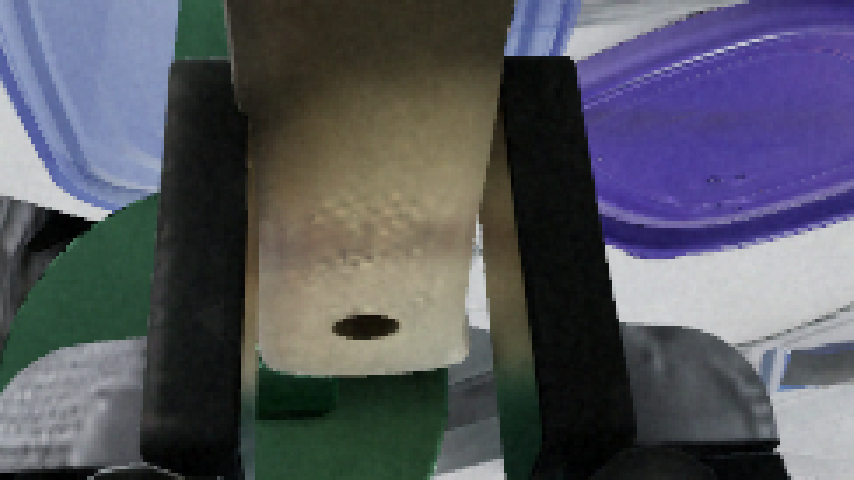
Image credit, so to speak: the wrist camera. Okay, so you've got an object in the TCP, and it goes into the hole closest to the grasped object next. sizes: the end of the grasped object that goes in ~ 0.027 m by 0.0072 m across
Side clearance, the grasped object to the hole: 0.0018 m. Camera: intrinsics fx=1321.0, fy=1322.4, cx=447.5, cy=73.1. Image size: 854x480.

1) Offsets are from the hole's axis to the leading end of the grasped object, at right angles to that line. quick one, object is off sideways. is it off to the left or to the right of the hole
to the right
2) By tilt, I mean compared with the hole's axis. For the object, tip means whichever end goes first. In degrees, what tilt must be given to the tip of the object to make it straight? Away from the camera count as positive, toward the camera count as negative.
+2.6°
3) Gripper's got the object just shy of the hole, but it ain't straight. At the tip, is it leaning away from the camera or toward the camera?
Toward
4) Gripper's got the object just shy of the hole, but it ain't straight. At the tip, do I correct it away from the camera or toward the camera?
Away
